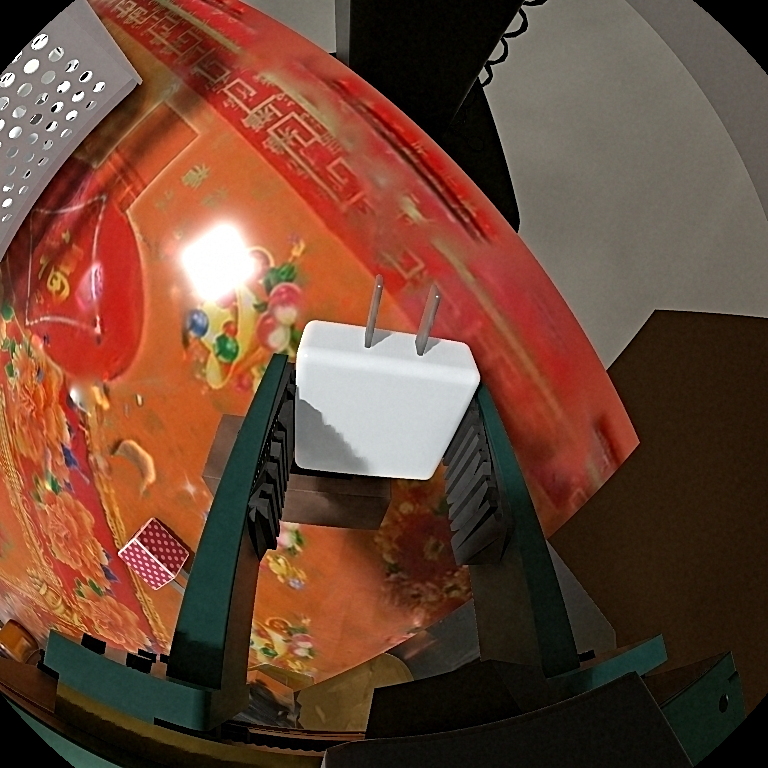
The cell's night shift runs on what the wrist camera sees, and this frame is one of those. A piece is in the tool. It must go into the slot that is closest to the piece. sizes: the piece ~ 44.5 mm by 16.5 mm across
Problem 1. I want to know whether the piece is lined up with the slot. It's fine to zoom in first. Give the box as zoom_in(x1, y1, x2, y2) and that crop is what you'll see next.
zoom_in(230, 170, 660, 600)
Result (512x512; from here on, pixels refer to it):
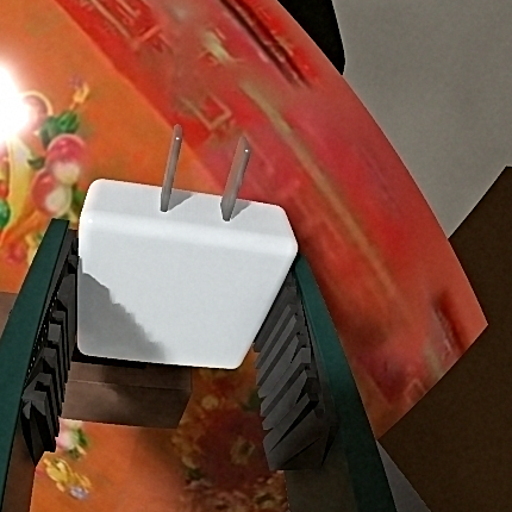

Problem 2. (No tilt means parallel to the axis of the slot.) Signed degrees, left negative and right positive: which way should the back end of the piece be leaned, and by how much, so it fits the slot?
-2.3°

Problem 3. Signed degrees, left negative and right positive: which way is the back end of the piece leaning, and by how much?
+2.3°

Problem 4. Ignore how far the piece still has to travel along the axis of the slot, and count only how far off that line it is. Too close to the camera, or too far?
Too close.

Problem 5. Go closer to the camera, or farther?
Farther.

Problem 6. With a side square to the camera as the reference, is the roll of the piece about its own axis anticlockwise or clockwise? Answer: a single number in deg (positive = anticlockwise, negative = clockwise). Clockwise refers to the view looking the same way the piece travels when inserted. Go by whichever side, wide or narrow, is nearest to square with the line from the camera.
10.8

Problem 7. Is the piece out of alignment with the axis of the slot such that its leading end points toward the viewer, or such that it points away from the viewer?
Toward

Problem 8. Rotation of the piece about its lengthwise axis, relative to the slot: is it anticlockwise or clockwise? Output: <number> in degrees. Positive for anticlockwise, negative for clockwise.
0.6

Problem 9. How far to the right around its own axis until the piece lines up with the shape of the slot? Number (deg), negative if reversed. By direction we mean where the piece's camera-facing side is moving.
-0.6

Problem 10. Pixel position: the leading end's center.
(160, 343)

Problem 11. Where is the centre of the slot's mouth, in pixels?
(76, 336)

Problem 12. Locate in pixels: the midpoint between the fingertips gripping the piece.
(173, 276)

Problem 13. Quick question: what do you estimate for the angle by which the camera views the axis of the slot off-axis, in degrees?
32.7

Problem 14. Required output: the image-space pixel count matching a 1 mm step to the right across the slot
3.3

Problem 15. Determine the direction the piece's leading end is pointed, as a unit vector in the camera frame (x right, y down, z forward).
[-0.19, 0.75, 0.64]

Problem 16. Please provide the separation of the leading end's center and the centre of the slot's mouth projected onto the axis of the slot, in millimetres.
8.2

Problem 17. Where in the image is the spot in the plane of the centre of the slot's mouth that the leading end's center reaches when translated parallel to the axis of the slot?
(157, 357)
